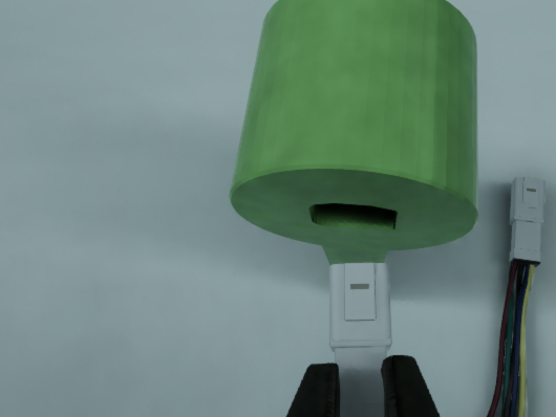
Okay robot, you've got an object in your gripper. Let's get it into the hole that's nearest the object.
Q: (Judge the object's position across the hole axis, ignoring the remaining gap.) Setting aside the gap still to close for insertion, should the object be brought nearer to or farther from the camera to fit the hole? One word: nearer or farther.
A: nearer
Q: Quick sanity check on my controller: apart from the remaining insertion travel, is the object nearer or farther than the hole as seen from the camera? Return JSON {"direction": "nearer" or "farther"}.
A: {"direction": "farther"}
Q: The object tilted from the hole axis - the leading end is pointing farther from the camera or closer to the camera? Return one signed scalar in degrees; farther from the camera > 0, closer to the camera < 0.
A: 0
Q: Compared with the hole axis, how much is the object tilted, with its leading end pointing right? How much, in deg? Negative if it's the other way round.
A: -3
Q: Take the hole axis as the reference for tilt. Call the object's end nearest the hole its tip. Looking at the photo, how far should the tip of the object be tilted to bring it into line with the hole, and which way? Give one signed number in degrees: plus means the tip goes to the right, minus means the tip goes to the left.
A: 3°
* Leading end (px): [359, 266]
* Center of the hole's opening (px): [353, 216]
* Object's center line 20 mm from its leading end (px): [356, 384]
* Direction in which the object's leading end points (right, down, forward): [0.02, -0.89, 0.45]
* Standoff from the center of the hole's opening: 8.5 mm
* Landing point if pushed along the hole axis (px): [363, 222]
